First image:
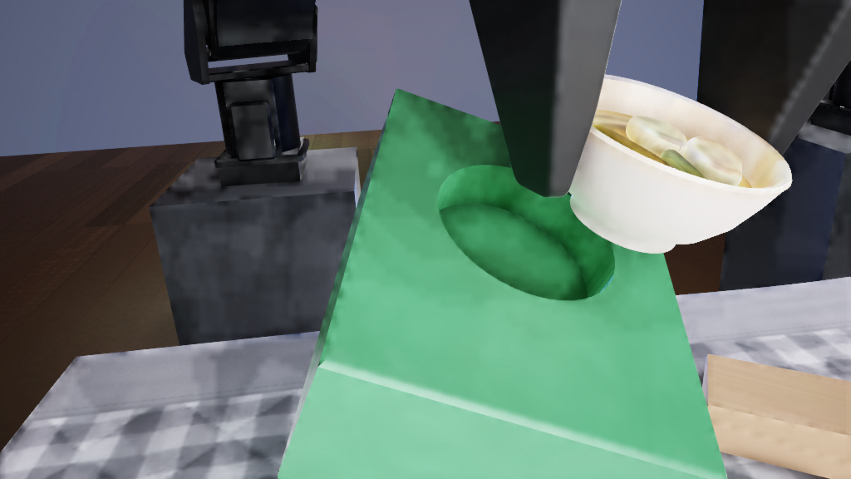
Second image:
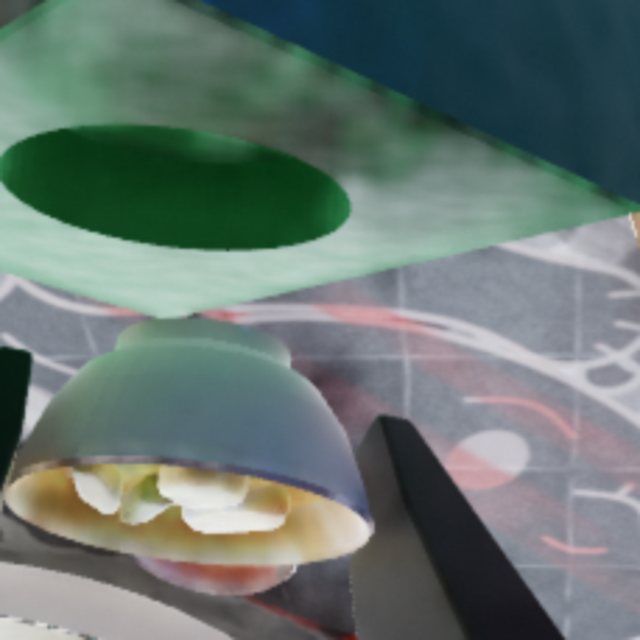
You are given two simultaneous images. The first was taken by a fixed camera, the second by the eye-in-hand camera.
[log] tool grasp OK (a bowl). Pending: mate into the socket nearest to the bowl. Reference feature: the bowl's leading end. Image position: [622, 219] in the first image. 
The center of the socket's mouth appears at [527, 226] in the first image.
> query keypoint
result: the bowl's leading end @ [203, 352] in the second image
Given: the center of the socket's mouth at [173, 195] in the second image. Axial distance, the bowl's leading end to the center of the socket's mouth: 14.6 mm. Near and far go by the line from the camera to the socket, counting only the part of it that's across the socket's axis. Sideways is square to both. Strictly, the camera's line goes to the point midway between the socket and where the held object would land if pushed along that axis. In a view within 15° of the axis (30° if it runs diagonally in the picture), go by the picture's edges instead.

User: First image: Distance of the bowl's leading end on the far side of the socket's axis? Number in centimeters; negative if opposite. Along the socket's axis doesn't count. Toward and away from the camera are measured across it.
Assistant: -0.24
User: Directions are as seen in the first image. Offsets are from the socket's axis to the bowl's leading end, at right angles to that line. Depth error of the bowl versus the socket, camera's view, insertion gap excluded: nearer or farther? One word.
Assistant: nearer
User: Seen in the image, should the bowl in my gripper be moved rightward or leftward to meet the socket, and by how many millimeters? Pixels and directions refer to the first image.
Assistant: Leftward, 14.9 mm
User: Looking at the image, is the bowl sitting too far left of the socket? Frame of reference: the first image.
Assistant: No
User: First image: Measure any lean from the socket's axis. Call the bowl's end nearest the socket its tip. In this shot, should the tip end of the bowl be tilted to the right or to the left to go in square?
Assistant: It should be tilted to the left.
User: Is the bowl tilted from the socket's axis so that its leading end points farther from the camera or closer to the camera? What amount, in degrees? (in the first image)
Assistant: 5° closer
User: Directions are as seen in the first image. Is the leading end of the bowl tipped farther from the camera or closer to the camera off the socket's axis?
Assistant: closer
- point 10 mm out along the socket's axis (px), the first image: [548, 191]
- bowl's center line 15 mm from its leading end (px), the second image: [191, 474]
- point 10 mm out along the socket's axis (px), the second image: [162, 278]
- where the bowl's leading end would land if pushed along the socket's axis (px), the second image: [216, 237]
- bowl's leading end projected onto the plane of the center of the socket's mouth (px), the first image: [585, 270]
